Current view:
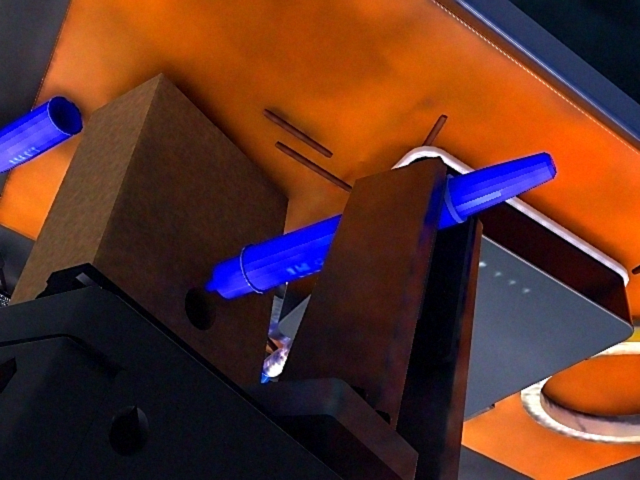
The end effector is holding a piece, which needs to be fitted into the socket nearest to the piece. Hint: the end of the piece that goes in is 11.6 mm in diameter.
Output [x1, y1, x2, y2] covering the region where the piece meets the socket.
[190, 240, 350, 400]
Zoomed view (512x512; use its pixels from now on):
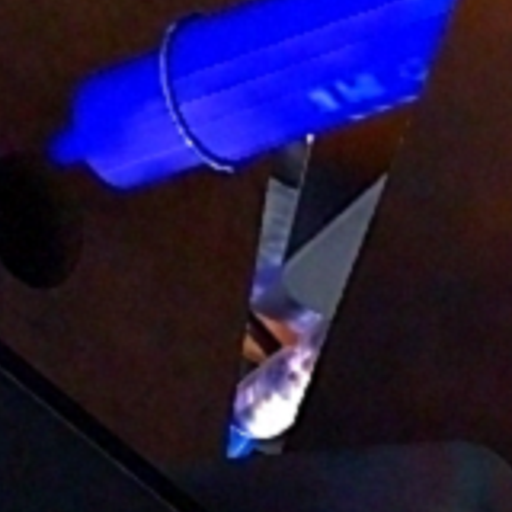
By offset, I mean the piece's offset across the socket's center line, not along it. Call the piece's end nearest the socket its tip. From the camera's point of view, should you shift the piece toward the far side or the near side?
The near side
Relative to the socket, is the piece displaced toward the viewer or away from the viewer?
Away from the viewer
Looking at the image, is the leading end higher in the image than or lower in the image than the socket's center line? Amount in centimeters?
0.6 cm higher
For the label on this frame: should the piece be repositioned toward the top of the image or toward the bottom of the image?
Bottom
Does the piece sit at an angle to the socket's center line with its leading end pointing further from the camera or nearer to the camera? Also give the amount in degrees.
1.0° nearer
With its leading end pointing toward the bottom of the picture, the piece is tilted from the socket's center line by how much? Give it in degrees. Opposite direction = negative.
1.3
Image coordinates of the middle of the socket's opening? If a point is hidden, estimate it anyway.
(35, 218)
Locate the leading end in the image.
(51, 152)
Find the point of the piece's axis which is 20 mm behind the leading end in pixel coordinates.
(209, 97)
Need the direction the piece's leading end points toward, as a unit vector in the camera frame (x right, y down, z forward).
[-0.83, 0.30, 0.47]
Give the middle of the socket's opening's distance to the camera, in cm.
20.6 cm
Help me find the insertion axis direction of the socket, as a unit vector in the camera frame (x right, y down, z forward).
[-0.83, 0.27, 0.49]
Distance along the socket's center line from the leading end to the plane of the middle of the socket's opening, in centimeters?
0.2 cm
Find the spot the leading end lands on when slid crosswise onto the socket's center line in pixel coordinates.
(49, 213)
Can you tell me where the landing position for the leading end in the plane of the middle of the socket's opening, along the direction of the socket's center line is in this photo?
(37, 157)
